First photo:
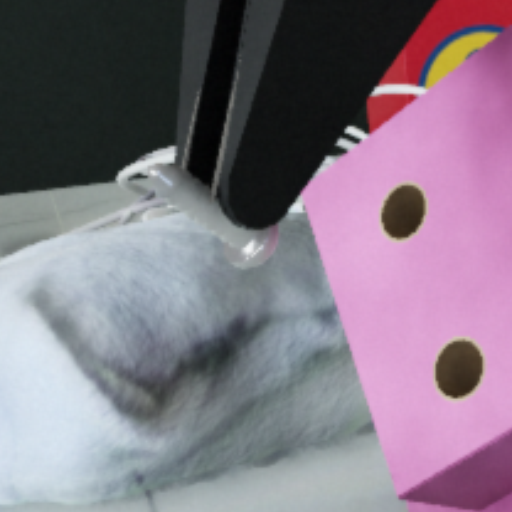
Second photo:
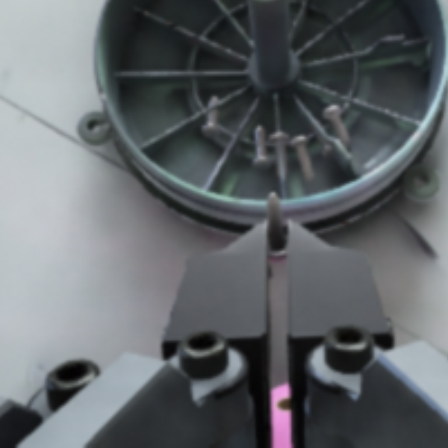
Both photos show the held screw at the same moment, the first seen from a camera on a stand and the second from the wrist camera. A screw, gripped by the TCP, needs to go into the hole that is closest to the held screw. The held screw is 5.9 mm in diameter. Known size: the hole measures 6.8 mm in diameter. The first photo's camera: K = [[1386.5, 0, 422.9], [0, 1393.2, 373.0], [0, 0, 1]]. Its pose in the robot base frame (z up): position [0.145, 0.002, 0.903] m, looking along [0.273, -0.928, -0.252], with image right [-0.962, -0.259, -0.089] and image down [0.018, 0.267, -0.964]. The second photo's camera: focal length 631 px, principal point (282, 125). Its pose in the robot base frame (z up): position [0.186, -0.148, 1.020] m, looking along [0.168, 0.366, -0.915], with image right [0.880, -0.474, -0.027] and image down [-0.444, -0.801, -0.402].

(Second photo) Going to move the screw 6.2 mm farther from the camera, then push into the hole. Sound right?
Not yet. Swing the screw's back end 13° farther from the camera, pivoting on its leading end. Then make that move, and guide it straight in.
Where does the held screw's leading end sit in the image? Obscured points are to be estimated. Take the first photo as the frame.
(260, 245)
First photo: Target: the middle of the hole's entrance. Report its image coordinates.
(458, 368)
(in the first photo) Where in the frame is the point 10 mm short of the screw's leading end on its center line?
(190, 196)
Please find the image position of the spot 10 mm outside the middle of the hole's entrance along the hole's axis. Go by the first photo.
(405, 353)
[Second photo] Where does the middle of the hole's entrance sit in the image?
(292, 403)
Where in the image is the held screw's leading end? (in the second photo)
(278, 259)
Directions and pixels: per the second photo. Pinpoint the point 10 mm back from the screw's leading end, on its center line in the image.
(274, 216)
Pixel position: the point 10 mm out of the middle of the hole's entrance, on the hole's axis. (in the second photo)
(288, 360)
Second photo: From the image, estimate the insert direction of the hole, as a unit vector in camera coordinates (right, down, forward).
[0.08, 1.00, 0.01]
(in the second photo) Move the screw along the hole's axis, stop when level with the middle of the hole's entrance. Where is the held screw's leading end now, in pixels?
(292, 416)
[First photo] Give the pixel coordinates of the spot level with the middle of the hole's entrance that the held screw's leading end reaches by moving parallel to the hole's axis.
(468, 316)
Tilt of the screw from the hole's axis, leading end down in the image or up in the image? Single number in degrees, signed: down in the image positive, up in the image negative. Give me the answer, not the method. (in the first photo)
12
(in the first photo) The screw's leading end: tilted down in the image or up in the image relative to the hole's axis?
Down
